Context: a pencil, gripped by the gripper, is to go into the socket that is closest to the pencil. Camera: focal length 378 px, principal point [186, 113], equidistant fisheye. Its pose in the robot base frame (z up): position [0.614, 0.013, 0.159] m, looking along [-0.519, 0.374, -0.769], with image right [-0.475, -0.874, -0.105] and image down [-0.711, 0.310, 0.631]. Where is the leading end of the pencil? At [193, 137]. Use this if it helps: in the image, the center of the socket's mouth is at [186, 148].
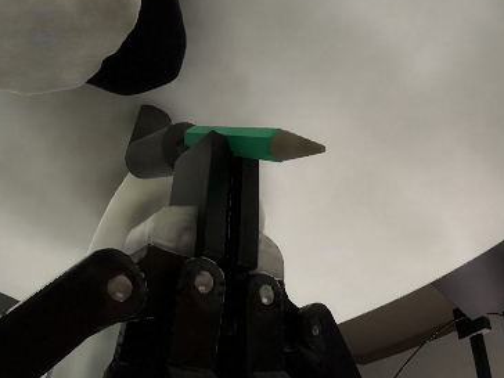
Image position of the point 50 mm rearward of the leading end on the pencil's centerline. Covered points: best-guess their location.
[287, 146]

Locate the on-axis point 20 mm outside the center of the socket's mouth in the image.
[212, 141]

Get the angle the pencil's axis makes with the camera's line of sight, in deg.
27°

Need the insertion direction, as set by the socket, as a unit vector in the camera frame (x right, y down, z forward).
[-0.42, 0.19, 0.89]

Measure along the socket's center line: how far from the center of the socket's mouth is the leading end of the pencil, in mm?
8.1 mm

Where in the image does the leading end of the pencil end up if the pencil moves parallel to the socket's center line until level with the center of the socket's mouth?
[183, 140]

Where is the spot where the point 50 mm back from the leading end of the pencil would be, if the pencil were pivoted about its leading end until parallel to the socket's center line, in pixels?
[284, 108]

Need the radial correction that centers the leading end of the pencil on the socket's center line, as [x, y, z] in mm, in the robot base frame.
[-2.3, 0.0, 1.8]

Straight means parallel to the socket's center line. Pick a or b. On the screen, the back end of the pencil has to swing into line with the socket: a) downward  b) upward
b

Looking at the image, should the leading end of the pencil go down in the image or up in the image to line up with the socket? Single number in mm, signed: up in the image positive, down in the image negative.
-2.9

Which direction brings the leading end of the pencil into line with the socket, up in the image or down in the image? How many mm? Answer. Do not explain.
down, 2.9 mm

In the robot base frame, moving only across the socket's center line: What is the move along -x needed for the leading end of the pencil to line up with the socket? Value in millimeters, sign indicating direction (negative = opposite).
2.3

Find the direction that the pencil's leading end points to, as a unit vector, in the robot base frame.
[-0.27, 0.72, -0.64]
